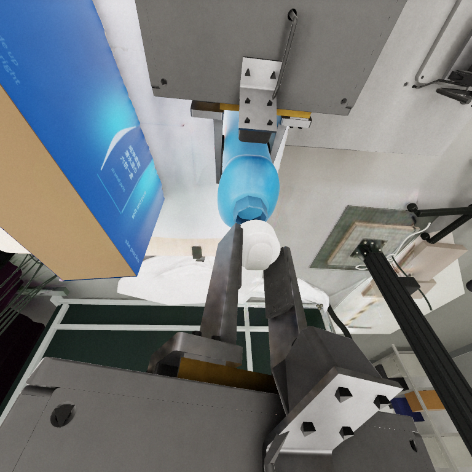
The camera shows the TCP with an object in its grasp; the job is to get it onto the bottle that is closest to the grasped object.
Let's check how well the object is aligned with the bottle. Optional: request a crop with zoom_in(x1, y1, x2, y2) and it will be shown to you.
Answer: zoom_in(210, 170, 320, 280)
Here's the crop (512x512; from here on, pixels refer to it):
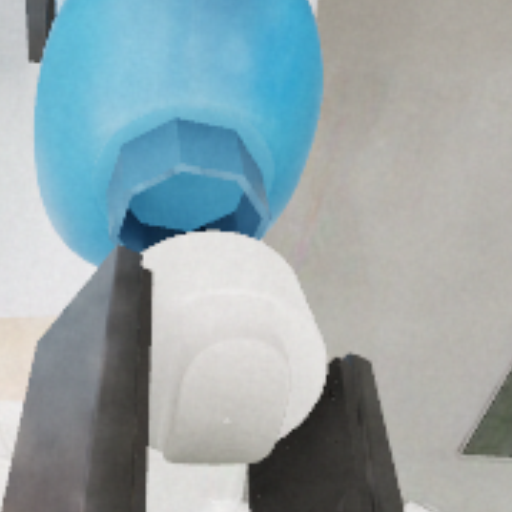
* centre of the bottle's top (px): [189, 228]
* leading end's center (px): [202, 316]
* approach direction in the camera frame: [-0.03, -0.71, 0.70]
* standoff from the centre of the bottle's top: 14.8 mm
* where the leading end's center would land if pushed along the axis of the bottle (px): [195, 253]
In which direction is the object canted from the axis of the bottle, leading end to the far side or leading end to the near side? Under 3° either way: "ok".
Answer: far side
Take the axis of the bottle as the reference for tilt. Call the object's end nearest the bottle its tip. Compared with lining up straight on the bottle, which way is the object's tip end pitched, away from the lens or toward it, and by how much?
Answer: Away from the lens, 9.8°
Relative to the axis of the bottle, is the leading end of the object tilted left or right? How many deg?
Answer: 3.4° left
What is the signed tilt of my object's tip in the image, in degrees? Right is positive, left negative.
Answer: -3.4°
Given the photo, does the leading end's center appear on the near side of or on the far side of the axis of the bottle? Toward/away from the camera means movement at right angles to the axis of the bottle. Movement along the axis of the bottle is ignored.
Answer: far side
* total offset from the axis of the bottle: 5.7 mm
